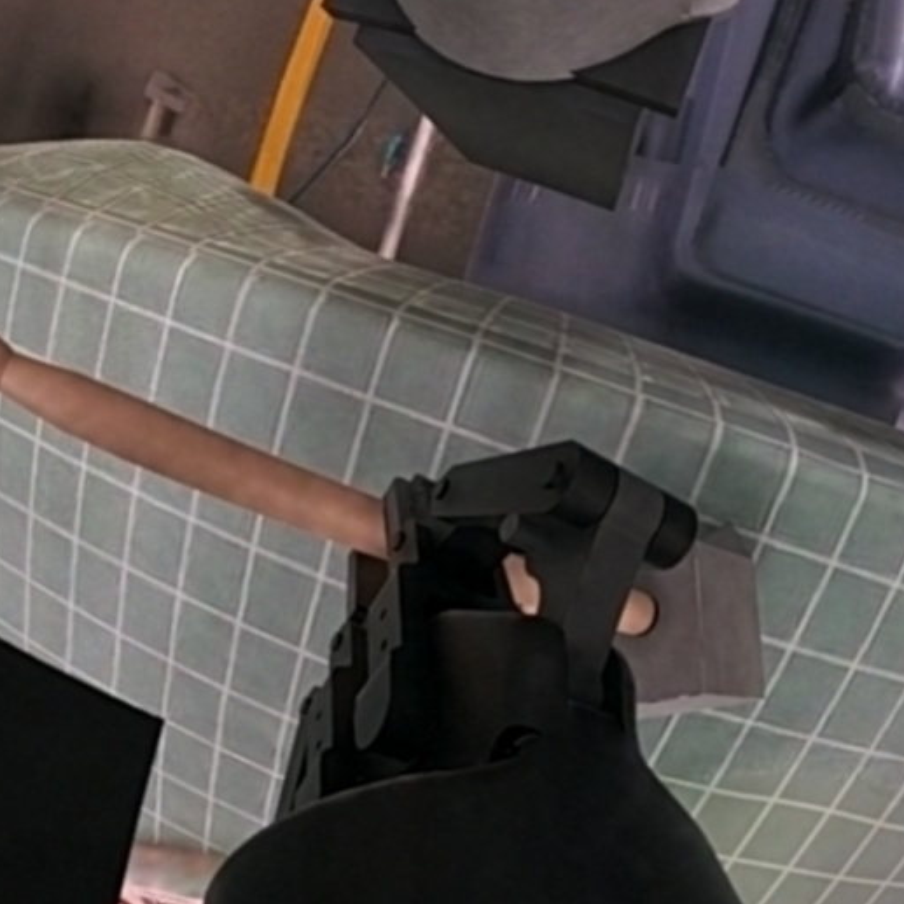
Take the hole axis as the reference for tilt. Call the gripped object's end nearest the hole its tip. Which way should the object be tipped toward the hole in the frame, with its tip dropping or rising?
rising

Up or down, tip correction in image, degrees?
Up 3°

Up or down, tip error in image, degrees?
Down 3°

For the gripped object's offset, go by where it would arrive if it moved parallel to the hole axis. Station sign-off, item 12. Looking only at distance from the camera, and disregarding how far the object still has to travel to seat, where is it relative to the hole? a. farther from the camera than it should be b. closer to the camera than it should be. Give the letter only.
b

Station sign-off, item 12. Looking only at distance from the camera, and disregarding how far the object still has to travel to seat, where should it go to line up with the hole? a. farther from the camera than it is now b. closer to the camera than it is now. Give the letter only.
a

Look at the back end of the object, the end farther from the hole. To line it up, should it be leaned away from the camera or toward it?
Away

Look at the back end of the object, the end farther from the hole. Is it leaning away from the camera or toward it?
Toward it

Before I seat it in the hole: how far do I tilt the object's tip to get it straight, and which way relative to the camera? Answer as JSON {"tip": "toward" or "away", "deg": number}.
{"tip": "toward", "deg": 2}
